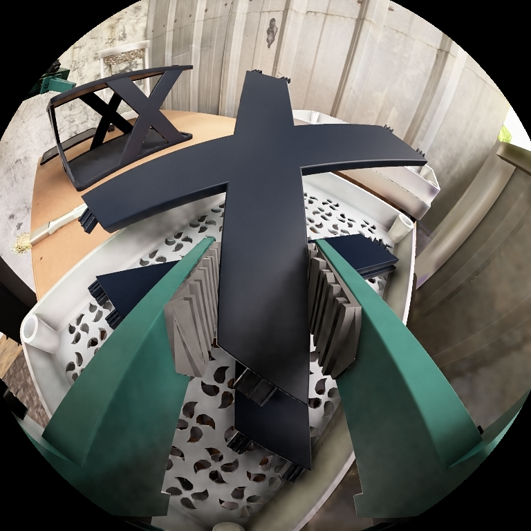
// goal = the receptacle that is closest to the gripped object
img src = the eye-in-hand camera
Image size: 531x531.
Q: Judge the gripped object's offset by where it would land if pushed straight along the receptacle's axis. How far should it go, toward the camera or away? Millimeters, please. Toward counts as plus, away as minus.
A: +28.0 mm
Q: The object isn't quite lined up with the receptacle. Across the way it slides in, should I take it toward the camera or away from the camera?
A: toward
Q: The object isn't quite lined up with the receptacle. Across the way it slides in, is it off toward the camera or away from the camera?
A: away
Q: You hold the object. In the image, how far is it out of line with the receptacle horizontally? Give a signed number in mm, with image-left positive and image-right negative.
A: +9.8 mm
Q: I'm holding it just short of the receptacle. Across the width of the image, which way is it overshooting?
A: To the left.
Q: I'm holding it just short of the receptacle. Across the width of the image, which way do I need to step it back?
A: To the right.
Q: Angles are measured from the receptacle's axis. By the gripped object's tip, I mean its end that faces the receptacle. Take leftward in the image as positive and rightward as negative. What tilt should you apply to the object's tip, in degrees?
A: 3°
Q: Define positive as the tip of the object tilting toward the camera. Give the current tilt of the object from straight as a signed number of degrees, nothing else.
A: -24
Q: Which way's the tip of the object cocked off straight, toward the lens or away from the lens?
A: Away
